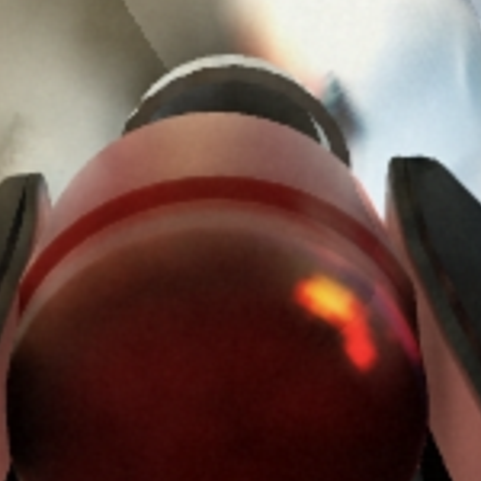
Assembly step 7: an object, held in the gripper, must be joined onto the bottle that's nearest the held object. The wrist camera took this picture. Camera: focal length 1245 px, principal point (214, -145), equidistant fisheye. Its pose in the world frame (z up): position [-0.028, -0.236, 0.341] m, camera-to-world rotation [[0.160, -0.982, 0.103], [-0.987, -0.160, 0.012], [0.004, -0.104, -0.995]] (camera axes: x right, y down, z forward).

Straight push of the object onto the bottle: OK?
Not yet. Tilt the object's tail end 6° up in the image, pivoting on its leading end. Move the object 1.6 mm right and 5.2 mm up in the image. Then push it straight on.
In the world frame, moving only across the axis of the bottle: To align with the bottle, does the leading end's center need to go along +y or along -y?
-y
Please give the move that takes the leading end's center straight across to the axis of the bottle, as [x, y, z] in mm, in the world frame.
[5.4, -0.8, 0.0]
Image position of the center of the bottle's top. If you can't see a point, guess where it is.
(231, 184)
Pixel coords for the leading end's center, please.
(214, 276)
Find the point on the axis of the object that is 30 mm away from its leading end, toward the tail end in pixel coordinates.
(217, 439)
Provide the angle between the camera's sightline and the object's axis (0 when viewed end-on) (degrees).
19°
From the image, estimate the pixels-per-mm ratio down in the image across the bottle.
10.6
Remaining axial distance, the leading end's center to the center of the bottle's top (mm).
Can't tell exactly when looking along the axis: probably 5 to 17 mm. A look from the side would help.
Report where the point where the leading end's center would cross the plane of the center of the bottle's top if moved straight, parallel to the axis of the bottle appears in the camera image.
(214, 239)
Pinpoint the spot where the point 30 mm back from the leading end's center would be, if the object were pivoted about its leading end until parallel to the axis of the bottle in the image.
(217, 394)
